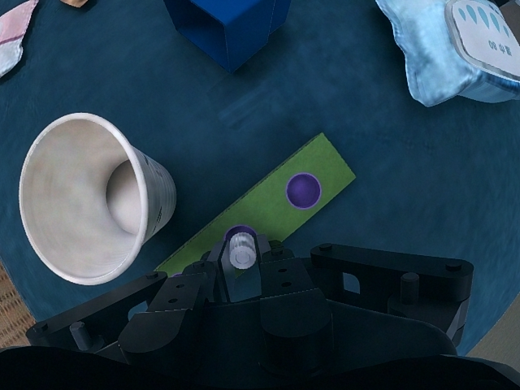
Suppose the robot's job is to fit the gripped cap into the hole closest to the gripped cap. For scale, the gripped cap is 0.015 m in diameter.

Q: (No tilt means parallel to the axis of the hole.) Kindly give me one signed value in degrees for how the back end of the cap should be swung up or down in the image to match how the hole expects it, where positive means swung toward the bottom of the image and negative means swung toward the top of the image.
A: -10°
